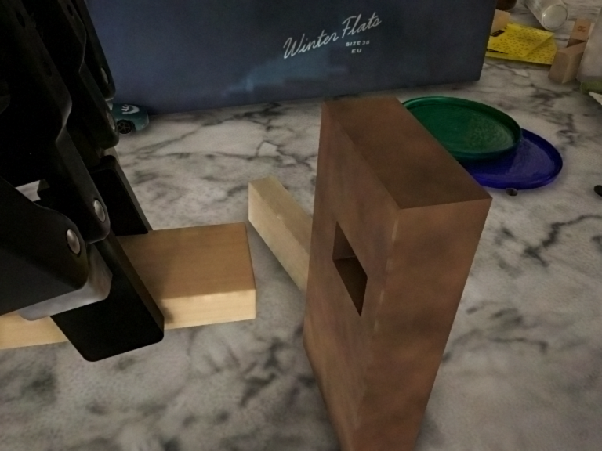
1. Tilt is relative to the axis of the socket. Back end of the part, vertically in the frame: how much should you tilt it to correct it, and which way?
2°, down
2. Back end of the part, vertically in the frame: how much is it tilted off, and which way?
2°, up
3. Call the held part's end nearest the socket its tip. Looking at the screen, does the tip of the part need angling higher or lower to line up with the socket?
Higher
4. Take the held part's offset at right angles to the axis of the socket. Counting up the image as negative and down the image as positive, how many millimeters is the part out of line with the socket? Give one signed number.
-3.5 mm
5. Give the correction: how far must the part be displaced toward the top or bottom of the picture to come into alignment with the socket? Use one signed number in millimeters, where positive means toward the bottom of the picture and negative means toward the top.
+3.5 mm
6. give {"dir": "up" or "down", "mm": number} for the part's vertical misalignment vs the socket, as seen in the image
{"dir": "up", "mm": 3.5}
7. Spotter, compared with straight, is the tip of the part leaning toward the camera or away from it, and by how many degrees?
Toward the camera, 4°
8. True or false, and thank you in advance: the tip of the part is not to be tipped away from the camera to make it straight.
False
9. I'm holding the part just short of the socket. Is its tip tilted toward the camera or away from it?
Toward the camera.
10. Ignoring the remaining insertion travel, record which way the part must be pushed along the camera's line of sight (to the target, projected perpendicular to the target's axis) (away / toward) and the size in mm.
Toward, 5.7 mm
